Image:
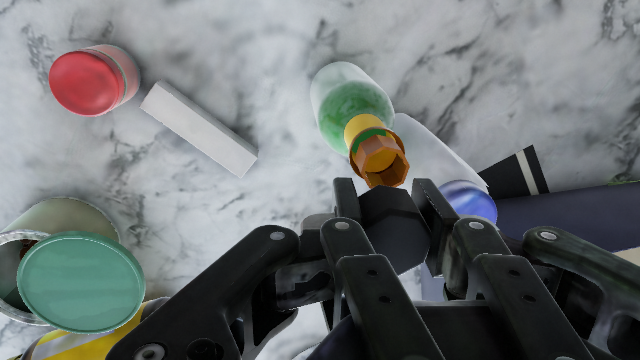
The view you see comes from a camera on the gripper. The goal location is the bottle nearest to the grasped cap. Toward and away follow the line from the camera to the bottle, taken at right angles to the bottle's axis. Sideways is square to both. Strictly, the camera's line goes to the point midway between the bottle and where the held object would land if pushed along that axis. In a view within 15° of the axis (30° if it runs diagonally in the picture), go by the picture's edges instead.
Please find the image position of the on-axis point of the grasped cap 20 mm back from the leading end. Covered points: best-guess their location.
x=393, y=243
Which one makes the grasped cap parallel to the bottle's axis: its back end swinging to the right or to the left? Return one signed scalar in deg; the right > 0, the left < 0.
1
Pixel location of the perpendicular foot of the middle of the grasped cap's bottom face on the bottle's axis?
x=403, y=200
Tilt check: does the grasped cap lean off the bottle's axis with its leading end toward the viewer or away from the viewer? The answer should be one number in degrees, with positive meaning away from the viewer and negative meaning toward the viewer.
-1
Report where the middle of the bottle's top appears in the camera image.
x=385, y=169
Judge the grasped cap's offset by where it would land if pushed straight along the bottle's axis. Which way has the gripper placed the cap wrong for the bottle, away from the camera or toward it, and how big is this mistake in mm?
Away from the camera, 1.4 mm.
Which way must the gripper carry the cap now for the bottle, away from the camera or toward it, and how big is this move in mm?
Toward the camera, 1.4 mm.
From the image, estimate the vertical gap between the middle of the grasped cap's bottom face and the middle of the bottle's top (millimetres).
32.2 mm
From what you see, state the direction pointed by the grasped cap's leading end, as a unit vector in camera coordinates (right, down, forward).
[-0.06, -0.41, 0.91]
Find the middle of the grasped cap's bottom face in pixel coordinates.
x=382, y=214
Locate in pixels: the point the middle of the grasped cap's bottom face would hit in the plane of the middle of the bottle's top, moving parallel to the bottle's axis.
x=367, y=181
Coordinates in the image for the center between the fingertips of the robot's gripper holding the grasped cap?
x=378, y=200
